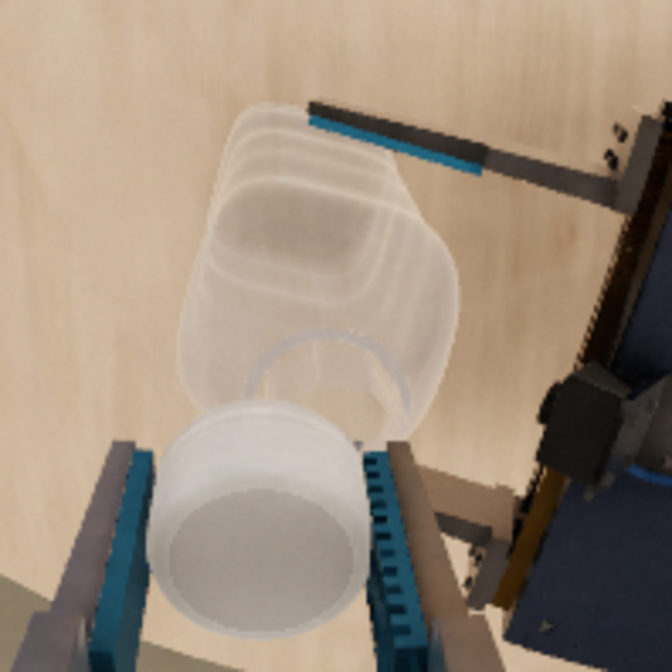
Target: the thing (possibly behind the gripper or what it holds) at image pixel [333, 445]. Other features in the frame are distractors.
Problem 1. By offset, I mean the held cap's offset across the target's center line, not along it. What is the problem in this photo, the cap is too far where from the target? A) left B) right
A
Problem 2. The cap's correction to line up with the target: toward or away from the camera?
Away
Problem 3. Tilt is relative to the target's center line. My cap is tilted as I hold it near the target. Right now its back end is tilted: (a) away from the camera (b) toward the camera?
a
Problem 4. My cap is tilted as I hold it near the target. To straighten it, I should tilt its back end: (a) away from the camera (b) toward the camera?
b
